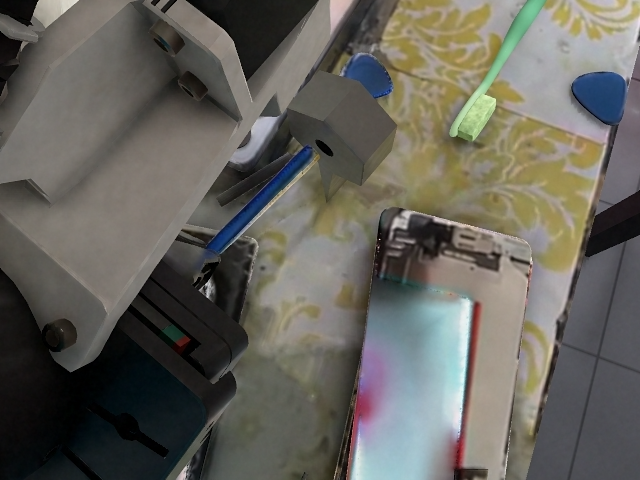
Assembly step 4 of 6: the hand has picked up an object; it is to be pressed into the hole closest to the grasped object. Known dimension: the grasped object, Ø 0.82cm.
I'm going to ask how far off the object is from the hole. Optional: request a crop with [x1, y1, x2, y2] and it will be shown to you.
[250, 130, 370, 250]
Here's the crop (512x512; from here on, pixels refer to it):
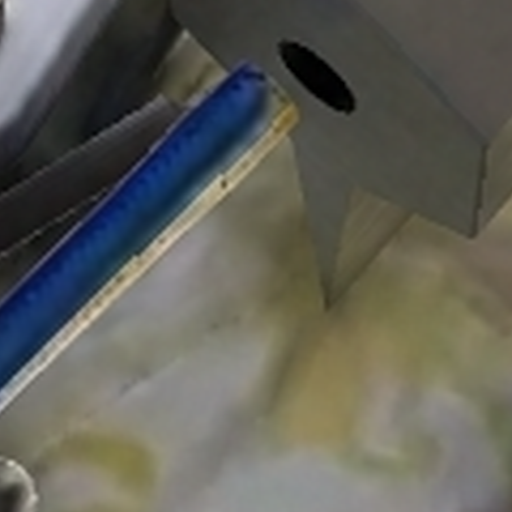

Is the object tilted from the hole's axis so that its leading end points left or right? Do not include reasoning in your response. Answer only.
right

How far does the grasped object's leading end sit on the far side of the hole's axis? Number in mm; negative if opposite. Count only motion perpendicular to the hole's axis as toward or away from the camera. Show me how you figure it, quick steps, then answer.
Leading end at (268, 92), hole at (317, 77)
Gap along the axis ≈ 5.2 mm
Pushed straight in, it lands at (302, 54)
Its miss has a component of 6.6 px towards the camera
Scale that way ≈ 3.35 px/mm
Offset = 6.6 / 3.35 = 2.0 mm
Final answer: -2.0

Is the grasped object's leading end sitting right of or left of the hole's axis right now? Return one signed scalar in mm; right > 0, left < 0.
-2.6
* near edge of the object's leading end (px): (277, 82)
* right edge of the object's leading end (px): (297, 122)
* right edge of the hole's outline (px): (354, 112)
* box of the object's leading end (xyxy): [239, 61, 298, 122]
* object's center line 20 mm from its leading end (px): (126, 231)
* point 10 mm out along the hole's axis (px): (252, 149)
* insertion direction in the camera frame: [0.64, -0.75, 0.19]
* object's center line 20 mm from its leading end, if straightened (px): (135, 240)
